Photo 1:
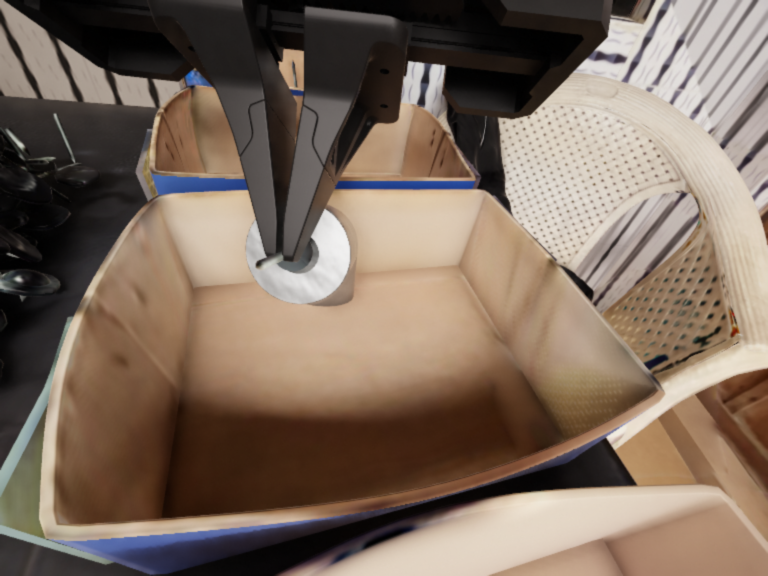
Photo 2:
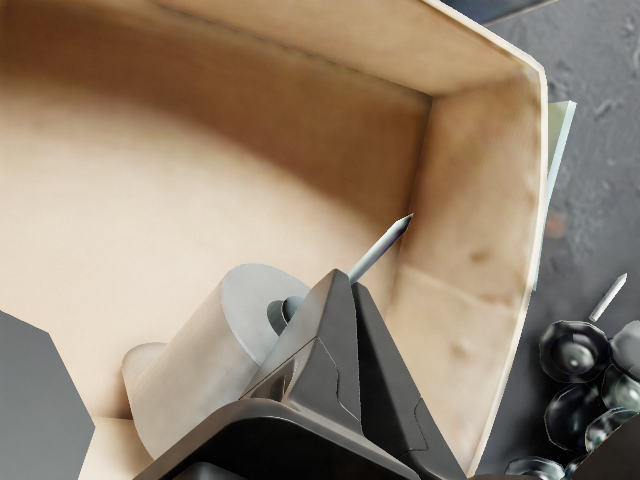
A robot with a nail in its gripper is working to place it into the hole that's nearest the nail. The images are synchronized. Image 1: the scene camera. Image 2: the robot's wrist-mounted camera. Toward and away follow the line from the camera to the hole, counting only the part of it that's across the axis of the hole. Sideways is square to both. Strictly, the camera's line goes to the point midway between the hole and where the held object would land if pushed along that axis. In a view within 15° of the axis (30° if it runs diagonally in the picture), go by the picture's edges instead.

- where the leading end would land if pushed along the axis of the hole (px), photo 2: (298,331)
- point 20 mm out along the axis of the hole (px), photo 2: (343,274)
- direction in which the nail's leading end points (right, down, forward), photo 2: [-0.61, 0.68, 0.40]
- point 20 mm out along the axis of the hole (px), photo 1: (284,259)
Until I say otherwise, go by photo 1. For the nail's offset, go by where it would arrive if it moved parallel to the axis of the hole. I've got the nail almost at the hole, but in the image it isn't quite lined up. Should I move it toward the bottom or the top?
bottom
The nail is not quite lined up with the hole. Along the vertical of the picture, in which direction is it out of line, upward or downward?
Upward
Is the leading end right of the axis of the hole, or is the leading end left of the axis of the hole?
left
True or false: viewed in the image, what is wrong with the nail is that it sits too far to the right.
False
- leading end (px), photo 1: (293,251)
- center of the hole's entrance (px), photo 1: (298,253)
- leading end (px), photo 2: (305,324)
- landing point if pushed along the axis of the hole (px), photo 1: (294,250)
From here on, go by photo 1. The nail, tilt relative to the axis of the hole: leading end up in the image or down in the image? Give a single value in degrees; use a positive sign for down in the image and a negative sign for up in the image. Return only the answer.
-1
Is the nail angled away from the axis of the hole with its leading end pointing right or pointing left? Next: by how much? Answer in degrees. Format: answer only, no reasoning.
0°
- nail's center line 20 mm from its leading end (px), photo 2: (354,272)
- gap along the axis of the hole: 2.7 mm
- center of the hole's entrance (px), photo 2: (294,326)
